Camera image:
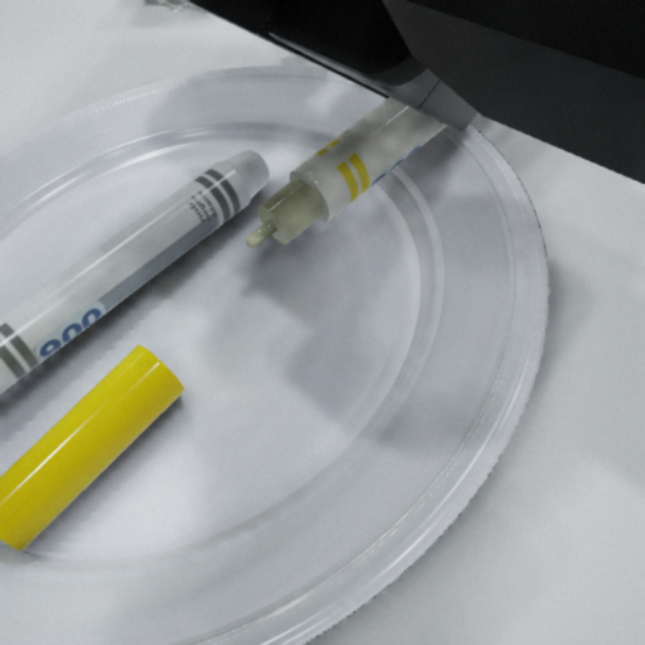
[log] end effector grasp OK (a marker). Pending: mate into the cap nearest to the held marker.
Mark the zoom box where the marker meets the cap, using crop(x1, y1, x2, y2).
crop(30, 110, 380, 460)
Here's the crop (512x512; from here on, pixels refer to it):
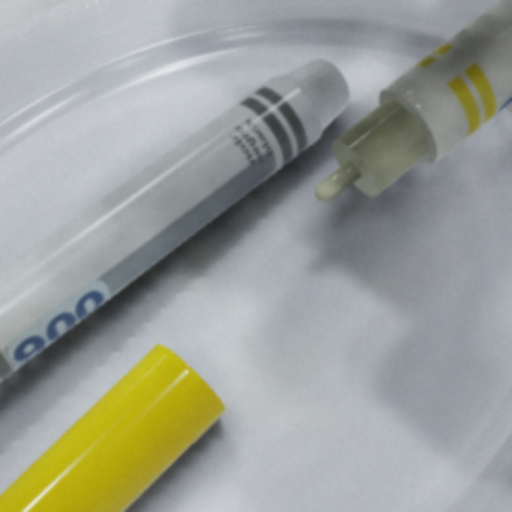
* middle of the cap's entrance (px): (191, 377)
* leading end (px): (316, 198)
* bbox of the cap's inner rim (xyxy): [159, 344, 224, 409]
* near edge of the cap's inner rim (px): (197, 373)
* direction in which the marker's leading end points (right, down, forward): [-0.73, 0.62, -0.29]
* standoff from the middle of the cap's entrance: 32.0 mm
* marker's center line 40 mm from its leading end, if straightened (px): (480, 44)

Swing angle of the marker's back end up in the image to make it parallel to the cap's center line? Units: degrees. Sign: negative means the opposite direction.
5

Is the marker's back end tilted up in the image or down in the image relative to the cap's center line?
down

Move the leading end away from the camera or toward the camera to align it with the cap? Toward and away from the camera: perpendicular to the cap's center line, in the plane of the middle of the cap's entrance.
away

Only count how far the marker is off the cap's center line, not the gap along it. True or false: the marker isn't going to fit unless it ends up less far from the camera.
False
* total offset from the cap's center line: 9.5 mm
